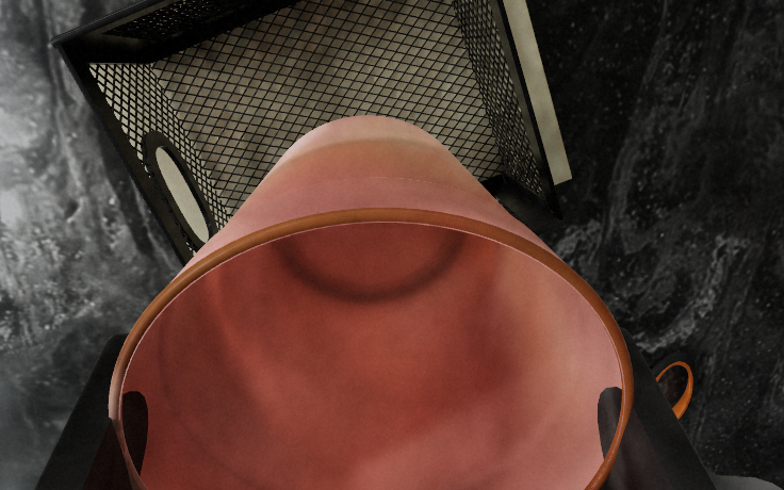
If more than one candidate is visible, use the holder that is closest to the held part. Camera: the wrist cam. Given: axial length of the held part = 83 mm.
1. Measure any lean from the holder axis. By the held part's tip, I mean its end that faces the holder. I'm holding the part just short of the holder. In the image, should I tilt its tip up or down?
Down

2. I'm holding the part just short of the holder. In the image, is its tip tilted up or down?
Up

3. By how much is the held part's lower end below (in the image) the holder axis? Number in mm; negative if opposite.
20

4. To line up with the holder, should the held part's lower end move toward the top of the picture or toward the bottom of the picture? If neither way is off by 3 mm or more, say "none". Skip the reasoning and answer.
Up

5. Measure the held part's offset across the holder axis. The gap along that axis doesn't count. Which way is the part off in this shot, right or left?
It's off to the right.

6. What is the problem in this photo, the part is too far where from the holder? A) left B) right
B
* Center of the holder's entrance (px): [333, 140]
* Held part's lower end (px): [369, 214]
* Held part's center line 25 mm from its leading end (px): [370, 257]
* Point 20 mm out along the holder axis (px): [331, 151]
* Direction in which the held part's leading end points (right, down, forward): [-0.07, -0.48, 0.88]

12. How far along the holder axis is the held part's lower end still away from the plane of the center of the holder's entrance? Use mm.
Hard to tell when looking along the axis: roughly 0 to 16 mm. A side view would help.
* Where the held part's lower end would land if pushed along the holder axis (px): [368, 209]
